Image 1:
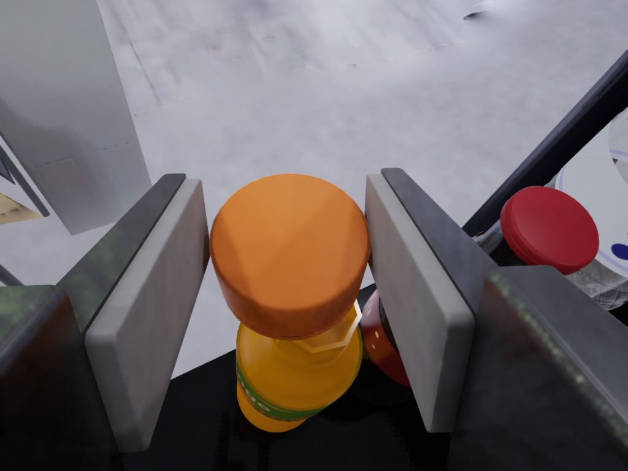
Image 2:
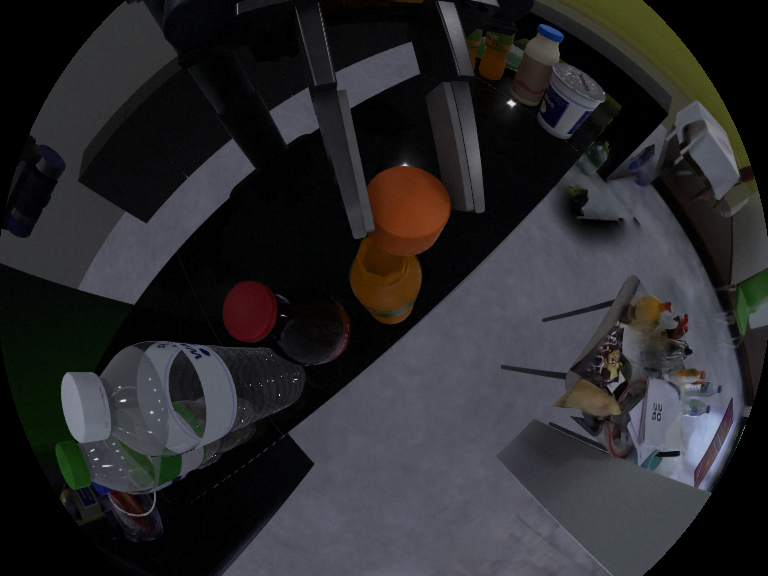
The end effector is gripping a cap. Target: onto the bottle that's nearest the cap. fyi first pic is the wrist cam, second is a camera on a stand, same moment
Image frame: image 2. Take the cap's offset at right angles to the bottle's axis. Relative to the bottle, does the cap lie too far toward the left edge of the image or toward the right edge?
It lies too far toward the right edge.
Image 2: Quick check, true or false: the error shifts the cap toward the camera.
False
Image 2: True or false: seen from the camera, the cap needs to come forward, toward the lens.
True
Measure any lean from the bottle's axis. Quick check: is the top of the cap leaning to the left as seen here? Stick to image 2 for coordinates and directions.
No.
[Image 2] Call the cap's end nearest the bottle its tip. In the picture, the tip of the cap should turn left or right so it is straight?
right
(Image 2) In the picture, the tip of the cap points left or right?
left
